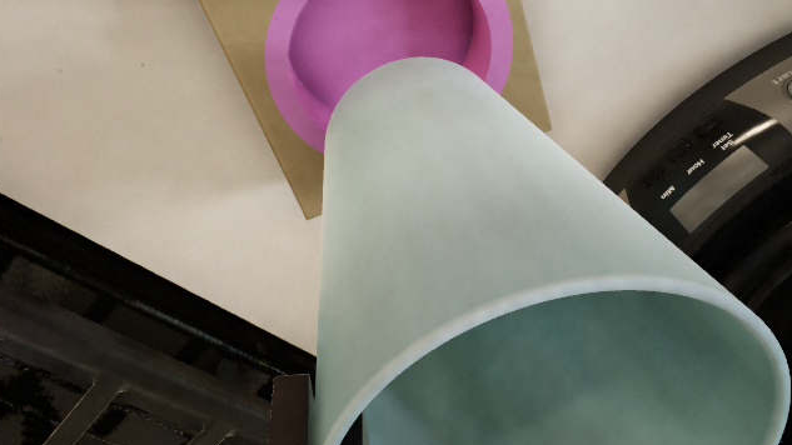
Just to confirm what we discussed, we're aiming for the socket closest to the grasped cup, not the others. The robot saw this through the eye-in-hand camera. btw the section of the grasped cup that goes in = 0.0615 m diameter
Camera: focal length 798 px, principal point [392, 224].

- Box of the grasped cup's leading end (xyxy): [325, 55, 497, 211]
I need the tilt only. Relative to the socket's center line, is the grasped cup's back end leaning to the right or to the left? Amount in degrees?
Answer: 1.3 degrees right
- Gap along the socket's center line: 0.025 m
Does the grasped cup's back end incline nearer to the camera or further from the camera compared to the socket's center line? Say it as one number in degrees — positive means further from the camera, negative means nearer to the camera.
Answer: 0.9
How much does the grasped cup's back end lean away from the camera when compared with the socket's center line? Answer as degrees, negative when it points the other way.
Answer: 0.9
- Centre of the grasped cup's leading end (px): [412, 138]
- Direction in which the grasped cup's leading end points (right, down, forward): [-0.18, -0.56, 0.81]
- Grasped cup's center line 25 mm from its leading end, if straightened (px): [428, 178]
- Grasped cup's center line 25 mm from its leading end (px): [430, 179]
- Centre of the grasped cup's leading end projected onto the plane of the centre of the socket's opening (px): [399, 103]
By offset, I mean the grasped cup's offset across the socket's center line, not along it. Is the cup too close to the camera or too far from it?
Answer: Too far
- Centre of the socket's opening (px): [391, 59]
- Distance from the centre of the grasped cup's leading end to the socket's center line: 0.016 m
